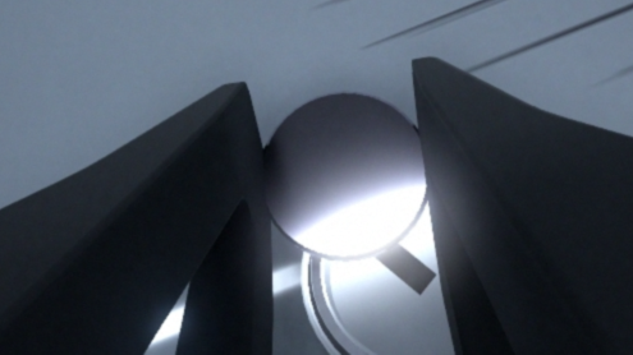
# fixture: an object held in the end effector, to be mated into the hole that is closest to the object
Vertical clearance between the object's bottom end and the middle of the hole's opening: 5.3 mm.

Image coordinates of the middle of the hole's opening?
[415, 268]

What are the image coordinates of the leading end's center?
[346, 178]

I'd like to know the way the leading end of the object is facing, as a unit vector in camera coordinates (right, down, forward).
[0.11, 0.28, 0.95]

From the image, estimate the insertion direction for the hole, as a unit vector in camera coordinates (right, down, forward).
[0.11, 0.28, 0.95]

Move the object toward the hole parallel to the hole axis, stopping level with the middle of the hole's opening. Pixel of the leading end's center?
[350, 187]

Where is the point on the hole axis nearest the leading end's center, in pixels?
[415, 262]

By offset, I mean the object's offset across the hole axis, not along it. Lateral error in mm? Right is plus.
-7.9 mm

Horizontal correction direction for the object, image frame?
right

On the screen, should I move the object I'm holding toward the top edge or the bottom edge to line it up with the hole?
bottom

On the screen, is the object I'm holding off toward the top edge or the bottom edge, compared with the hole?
top
